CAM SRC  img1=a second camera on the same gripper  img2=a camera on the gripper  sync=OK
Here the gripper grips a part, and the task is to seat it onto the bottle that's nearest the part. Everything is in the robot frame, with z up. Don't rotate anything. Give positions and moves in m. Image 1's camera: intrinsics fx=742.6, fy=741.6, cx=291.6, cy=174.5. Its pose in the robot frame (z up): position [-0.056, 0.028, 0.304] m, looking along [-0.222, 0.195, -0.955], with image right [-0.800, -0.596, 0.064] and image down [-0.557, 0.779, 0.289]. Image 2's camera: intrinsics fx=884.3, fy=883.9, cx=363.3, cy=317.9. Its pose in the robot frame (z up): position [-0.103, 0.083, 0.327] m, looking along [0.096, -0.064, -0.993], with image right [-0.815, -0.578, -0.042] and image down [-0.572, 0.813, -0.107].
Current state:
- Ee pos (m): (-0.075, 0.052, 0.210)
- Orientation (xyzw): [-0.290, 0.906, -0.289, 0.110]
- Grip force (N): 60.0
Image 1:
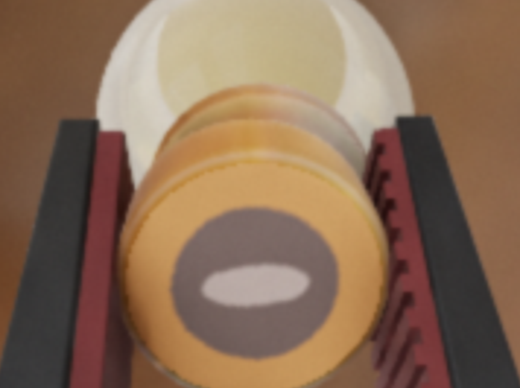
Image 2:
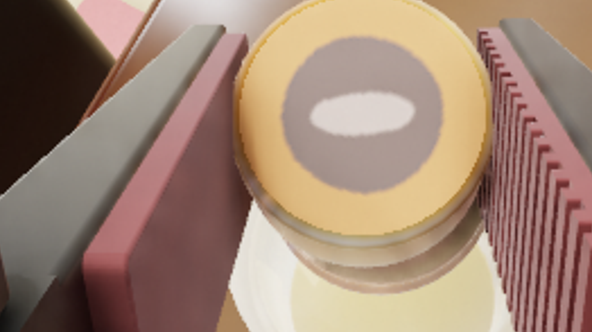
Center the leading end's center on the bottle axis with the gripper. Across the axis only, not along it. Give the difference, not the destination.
(-0.001, -0.001, 0.000)
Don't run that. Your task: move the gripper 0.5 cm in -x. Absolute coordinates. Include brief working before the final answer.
Now at (-0.075, 0.052, 0.210)
Move by (-0.005, 0.000, 0.000)
x: -0.075 - 0.005 = -0.080
y: 0.052 + 0.000 = 0.052
z: 0.210 + 0.000 = 0.210
=> (-0.080, 0.052, 0.210)
